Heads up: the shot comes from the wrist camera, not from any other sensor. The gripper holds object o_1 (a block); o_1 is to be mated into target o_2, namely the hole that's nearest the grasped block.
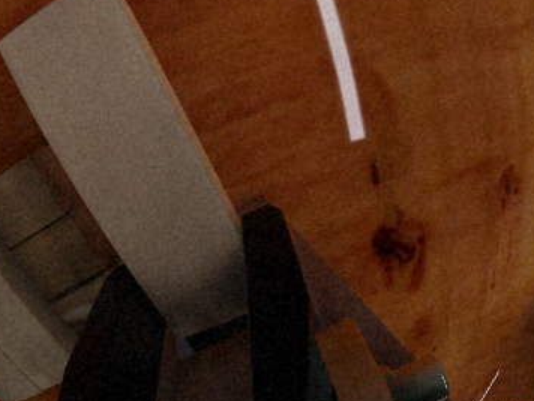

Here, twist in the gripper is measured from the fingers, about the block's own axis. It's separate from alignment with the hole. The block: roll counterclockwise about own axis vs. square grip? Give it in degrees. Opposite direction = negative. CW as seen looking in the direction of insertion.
0
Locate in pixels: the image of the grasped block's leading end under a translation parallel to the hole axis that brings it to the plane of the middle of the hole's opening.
(237, 326)
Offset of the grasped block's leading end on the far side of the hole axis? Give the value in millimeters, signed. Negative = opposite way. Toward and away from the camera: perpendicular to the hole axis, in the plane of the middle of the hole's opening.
-6.1
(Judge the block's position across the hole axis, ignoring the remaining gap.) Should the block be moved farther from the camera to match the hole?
Yes
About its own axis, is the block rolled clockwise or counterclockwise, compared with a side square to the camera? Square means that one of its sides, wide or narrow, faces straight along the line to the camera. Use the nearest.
Clockwise
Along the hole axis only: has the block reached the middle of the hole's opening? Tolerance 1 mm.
No
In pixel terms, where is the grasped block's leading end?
(223, 304)
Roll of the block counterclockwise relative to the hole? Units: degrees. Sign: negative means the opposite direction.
-8
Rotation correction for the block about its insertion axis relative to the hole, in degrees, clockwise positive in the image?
-8
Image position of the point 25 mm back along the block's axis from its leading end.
(173, 220)
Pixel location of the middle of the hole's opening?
(217, 322)
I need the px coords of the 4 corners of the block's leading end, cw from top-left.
(181, 303), (264, 269), (274, 303), (179, 340)
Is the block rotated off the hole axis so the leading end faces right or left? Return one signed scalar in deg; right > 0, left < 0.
+1
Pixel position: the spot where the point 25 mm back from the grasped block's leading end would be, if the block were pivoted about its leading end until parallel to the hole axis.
(174, 219)
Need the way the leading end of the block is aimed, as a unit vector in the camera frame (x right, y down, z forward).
[0.43, 0.82, 0.38]
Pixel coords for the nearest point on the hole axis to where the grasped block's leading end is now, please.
(203, 300)
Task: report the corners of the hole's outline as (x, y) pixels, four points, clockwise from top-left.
(174, 324), (252, 286), (268, 318), (178, 360)
